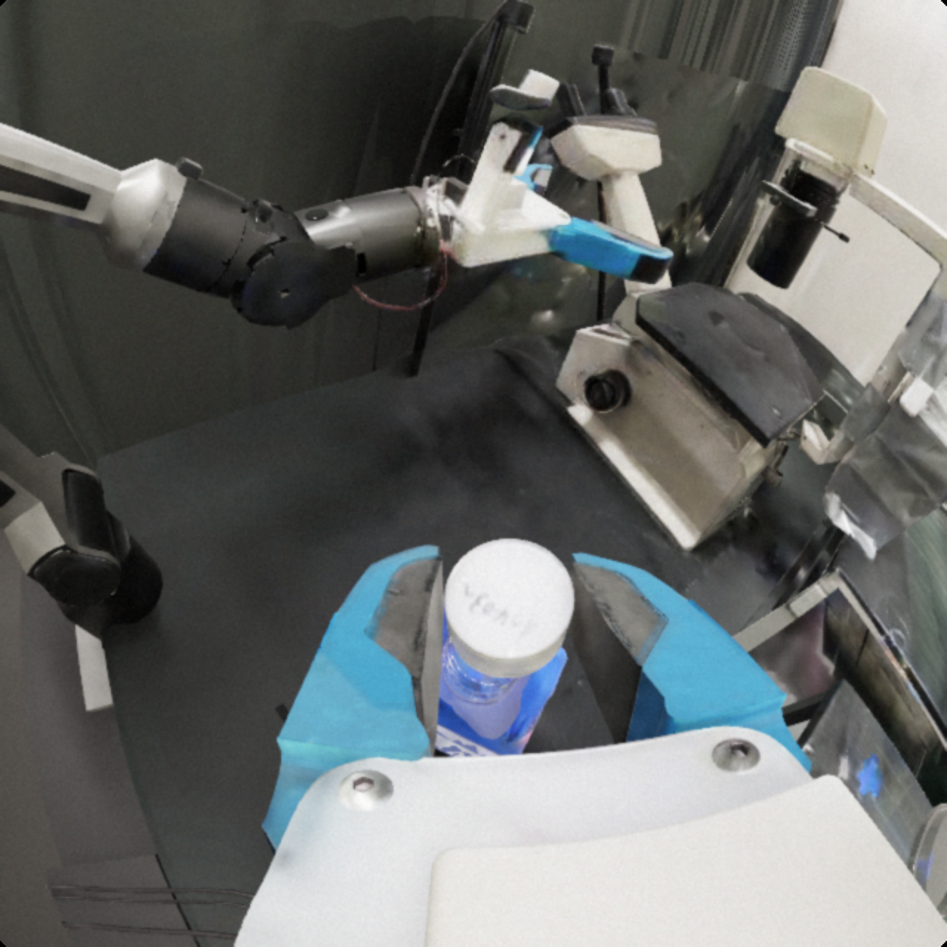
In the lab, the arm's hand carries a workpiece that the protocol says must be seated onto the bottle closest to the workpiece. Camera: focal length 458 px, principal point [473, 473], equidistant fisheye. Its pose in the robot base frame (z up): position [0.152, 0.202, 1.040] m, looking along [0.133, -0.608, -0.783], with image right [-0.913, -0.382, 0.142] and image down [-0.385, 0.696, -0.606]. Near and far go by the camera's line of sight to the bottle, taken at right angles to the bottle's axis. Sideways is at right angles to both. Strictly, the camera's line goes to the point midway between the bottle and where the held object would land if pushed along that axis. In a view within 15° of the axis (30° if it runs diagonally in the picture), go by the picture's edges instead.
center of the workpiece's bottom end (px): [507, 619]
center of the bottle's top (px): [490, 646]
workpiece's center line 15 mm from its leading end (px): [508, 605]
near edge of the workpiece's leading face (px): [476, 670]
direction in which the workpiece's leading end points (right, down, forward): [0.05, 0.59, 0.81]
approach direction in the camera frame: [-0.14, 0.61, 0.78]
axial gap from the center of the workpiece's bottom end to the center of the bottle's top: 33.4 mm
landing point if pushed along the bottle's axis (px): [490, 646]
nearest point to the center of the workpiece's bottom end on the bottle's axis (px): [507, 620]
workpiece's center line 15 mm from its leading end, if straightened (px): [517, 604]

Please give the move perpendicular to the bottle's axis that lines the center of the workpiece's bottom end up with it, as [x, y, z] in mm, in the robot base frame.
[0.0, 0.1, 0.0]

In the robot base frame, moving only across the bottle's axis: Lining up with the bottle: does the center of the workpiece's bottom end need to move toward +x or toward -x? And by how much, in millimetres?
0.0 mm

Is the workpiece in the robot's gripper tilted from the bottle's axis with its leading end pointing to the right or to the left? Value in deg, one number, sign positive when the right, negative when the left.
8

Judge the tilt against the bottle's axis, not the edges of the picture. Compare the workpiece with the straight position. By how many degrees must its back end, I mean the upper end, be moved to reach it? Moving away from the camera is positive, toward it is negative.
+7°

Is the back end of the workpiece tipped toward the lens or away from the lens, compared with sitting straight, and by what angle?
Toward the lens, 7°

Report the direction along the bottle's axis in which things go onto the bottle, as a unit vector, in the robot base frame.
[0.00, 0.00, -1.00]

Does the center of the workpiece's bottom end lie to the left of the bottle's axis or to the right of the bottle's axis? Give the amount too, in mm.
0.0 mm
